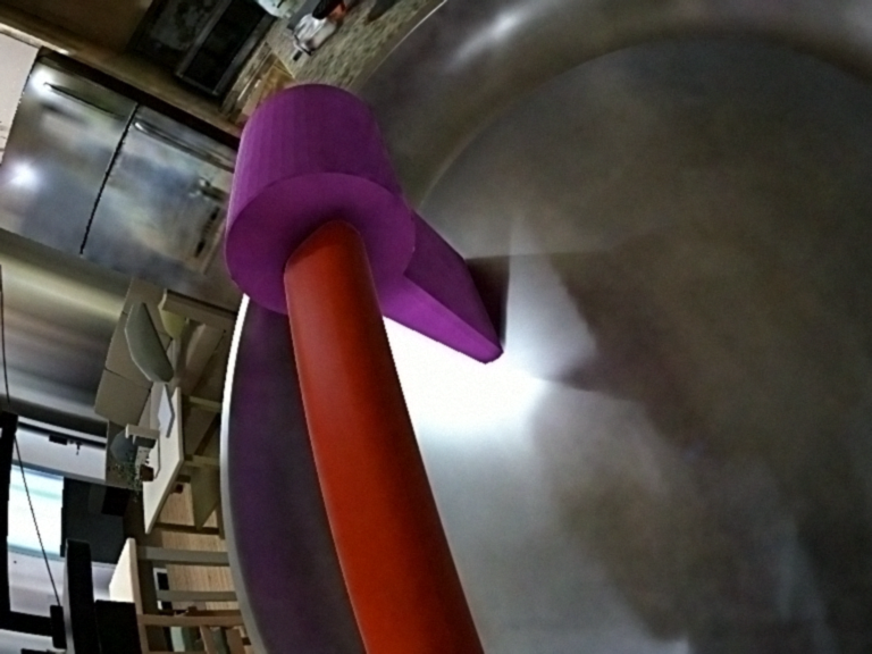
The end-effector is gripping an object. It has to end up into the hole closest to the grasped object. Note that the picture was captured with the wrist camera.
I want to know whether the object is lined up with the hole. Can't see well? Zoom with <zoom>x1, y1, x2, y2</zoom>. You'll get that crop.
<zoom>70, 140, 420, 490</zoom>
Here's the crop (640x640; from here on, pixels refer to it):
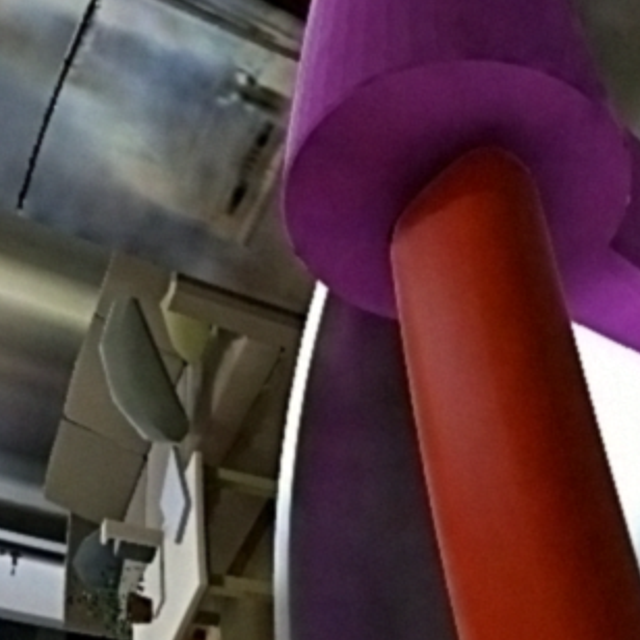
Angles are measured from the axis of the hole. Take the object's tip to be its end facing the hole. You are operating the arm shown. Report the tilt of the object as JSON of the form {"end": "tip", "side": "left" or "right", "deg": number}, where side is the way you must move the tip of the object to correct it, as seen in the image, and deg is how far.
{"end": "tip", "side": "right", "deg": 2}
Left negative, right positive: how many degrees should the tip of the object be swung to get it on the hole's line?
2°
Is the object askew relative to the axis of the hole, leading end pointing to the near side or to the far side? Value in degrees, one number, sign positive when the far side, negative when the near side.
-2
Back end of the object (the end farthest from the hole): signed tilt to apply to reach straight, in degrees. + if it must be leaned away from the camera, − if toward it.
-2°
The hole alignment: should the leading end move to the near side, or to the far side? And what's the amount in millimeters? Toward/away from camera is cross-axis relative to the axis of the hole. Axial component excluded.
Far side, 5 mm
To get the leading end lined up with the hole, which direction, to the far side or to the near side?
Far side
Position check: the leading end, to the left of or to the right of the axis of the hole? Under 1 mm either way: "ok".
ok
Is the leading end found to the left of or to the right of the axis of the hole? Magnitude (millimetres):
0 mm
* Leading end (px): (455, 181)
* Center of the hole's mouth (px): (459, 210)
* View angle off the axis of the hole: 43 deg
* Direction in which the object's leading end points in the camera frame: [-0.30, -0.79, 0.54]
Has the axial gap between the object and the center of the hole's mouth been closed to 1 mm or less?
Yes
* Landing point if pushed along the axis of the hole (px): (454, 178)
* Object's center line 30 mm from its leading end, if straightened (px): (490, 425)
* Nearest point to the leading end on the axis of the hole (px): (459, 214)
